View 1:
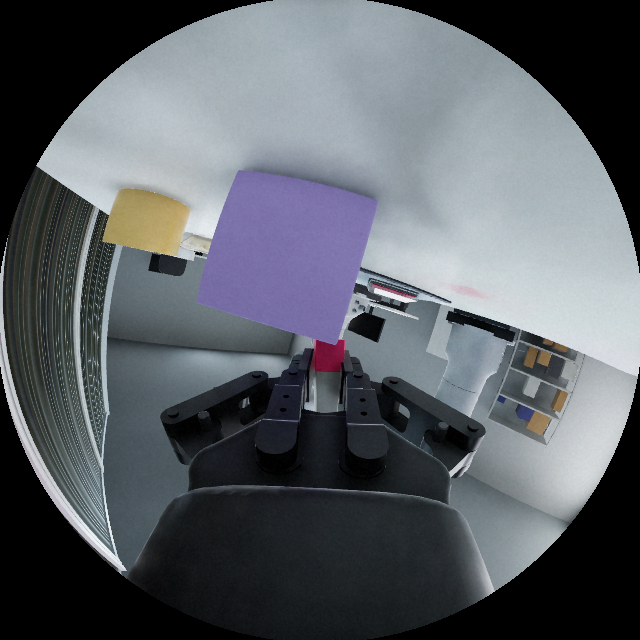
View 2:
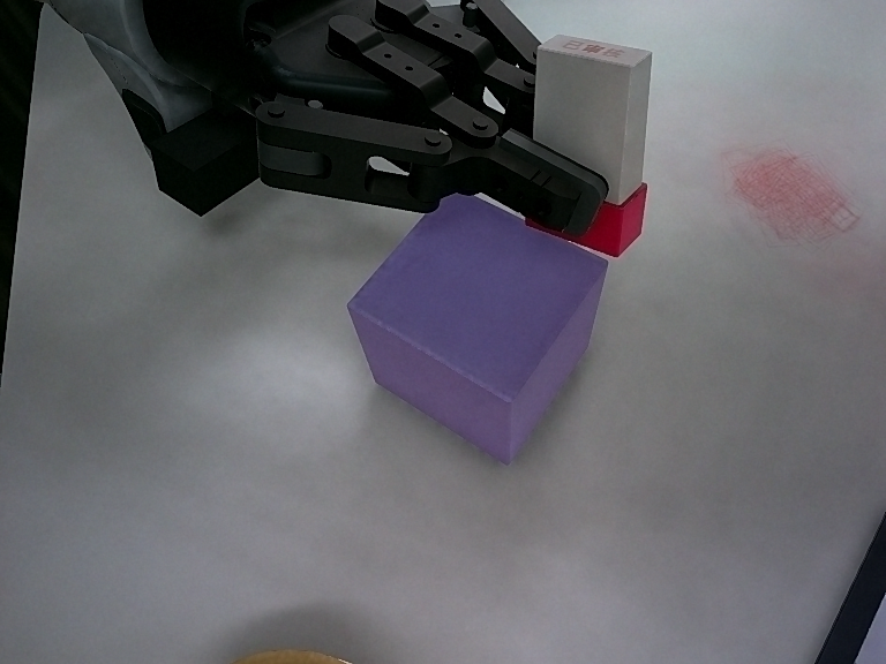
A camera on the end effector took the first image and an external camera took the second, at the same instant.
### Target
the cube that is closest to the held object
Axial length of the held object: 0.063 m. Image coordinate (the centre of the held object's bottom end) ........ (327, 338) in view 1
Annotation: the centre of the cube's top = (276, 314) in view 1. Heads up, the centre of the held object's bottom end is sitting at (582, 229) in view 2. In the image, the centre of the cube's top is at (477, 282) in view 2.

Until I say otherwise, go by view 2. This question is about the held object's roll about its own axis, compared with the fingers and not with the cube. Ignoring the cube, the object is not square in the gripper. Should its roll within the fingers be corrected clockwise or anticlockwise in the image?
Anticlockwise

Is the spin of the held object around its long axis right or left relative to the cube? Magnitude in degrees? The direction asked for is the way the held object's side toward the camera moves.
2.8 deg left

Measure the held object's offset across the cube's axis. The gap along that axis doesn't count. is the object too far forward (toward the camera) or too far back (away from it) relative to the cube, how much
too far back, 19.1 mm

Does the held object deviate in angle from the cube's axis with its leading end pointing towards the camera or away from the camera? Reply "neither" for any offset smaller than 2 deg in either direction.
Towards

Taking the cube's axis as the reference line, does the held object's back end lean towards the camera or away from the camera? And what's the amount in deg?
17.7 deg away

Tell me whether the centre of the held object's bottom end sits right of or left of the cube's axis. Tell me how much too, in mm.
35.6 mm right

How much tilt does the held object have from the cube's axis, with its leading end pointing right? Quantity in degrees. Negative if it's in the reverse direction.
+3.1

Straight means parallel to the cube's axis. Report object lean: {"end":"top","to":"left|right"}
{"end":"top","to":"left"}
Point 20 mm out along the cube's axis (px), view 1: (268, 347)
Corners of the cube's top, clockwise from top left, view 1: (194, 302), (244, 297), (330, 322), (336, 346)
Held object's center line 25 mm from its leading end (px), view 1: (325, 374)
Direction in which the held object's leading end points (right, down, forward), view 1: [0.04, -1.00, 0.07]
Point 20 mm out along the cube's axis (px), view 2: (476, 249)
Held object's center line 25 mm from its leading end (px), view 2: (585, 165)
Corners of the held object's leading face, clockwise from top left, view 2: (524, 225), (550, 202), (642, 233), (617, 258)
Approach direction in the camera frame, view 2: [0.07, 0.49, 0.87]
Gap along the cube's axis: 9.3 mm
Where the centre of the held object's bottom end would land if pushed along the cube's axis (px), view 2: (579, 244)
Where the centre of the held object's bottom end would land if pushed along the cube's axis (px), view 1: (331, 325)

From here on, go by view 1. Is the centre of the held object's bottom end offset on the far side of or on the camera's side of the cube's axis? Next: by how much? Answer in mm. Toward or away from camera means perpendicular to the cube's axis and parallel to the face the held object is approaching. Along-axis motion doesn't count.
21.2 mm to the far side
